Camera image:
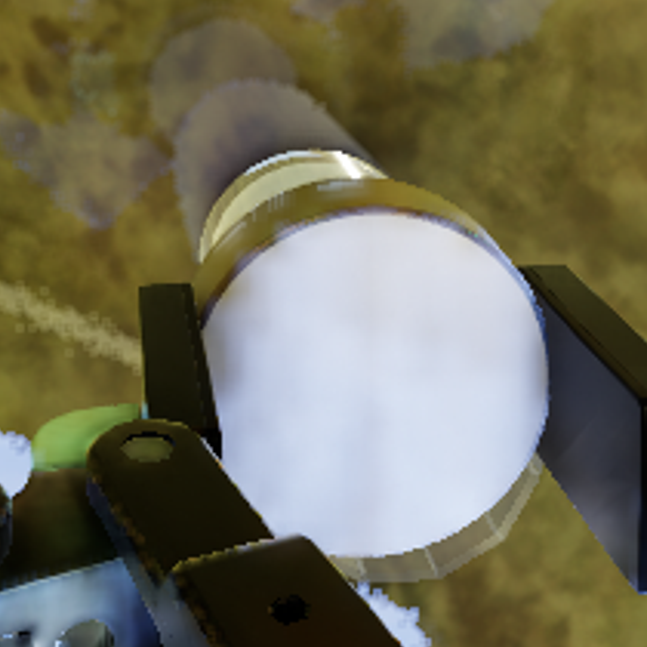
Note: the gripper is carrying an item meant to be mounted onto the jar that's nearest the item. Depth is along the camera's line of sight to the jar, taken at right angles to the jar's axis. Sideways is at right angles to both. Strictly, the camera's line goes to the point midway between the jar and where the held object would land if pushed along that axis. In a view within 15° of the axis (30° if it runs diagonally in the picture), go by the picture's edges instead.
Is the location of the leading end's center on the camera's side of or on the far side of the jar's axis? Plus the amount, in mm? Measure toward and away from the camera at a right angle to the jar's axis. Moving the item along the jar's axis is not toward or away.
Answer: camera's side, 17.0 mm
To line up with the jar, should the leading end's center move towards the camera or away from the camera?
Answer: away
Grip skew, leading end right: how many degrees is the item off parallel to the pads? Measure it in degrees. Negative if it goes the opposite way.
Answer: 2
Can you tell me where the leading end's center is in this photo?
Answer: x=350, y=343
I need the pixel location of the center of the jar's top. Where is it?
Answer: x=400, y=446
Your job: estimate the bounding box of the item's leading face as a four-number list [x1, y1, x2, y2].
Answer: [176, 175, 522, 507]
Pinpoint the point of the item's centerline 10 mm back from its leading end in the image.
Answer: x=366, y=376
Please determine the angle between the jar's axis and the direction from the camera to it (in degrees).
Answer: 30°
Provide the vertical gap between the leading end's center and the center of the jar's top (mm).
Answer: 2.5 mm
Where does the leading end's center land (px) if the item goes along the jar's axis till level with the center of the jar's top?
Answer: x=346, y=335
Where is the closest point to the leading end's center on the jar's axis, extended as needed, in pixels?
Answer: x=404, y=455
